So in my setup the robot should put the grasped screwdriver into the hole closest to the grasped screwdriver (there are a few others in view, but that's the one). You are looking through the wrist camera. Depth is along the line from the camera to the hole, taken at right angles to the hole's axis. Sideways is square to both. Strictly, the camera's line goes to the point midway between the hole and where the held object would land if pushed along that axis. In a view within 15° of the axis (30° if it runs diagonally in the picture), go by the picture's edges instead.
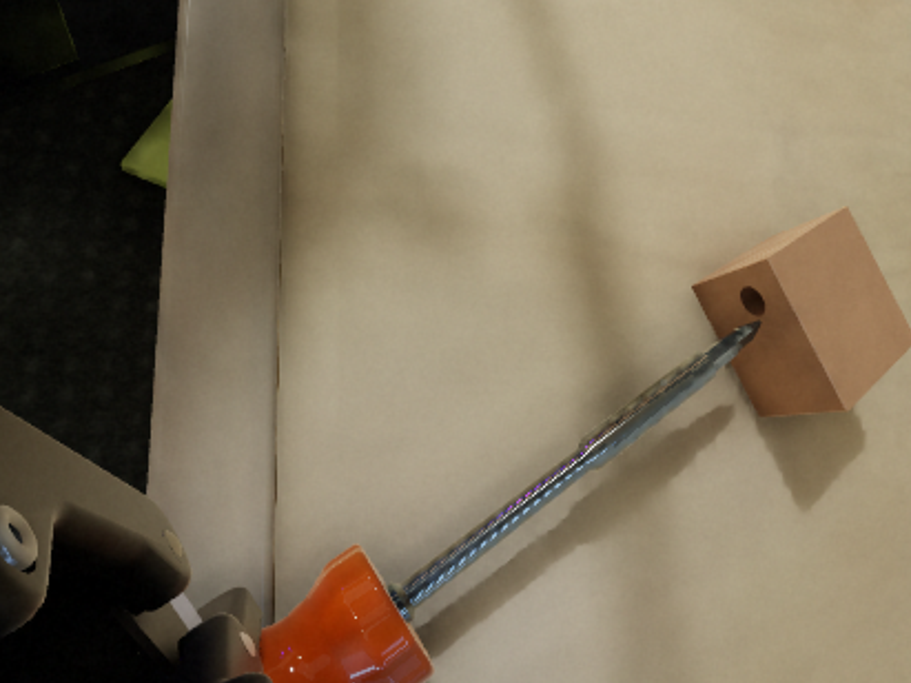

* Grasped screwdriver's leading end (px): (759, 322)
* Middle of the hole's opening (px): (752, 301)
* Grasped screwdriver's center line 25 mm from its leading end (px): (697, 370)
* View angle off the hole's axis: 52 degrees
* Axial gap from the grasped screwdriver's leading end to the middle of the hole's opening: 0.44 cm
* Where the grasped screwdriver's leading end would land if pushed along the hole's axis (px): (769, 314)

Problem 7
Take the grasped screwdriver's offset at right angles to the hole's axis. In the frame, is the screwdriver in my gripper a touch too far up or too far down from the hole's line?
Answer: down

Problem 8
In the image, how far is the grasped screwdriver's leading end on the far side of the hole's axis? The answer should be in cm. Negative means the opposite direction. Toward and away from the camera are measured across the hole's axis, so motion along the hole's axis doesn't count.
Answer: -0.28

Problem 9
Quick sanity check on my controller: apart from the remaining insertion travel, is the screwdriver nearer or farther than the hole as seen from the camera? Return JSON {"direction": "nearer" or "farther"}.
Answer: {"direction": "nearer"}

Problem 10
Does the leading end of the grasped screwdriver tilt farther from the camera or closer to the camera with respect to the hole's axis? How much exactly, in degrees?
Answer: 6 degrees closer
